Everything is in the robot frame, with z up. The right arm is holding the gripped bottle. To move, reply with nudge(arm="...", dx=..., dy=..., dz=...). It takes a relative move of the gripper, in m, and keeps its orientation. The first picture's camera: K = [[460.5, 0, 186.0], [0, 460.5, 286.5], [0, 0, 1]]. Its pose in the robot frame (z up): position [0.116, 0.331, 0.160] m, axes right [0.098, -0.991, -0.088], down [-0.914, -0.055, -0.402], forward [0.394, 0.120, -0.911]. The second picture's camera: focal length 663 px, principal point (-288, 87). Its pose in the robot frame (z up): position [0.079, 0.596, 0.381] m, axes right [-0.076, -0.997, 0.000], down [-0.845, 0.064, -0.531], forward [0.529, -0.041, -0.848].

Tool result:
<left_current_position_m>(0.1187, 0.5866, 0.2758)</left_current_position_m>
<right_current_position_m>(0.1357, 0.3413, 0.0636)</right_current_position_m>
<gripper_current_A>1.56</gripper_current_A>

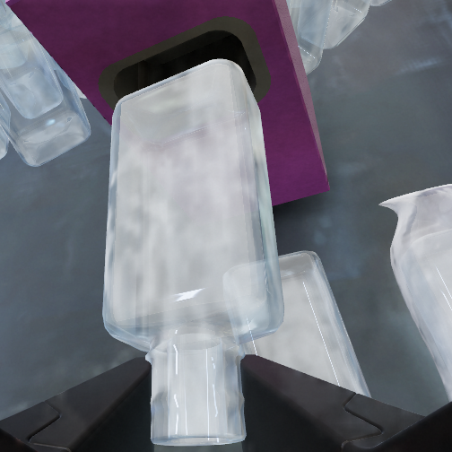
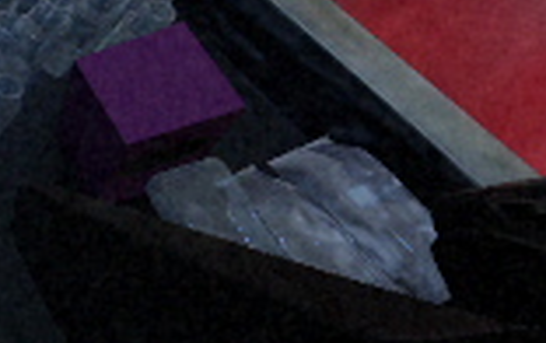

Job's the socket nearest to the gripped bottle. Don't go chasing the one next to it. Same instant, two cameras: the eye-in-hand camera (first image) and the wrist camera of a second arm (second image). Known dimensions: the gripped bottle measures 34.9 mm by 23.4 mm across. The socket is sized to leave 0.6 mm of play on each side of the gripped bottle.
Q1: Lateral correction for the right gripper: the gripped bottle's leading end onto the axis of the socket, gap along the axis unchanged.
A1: nudge(arm="right", dx=0.0000, dy=0.0001, dz=-0.0030)
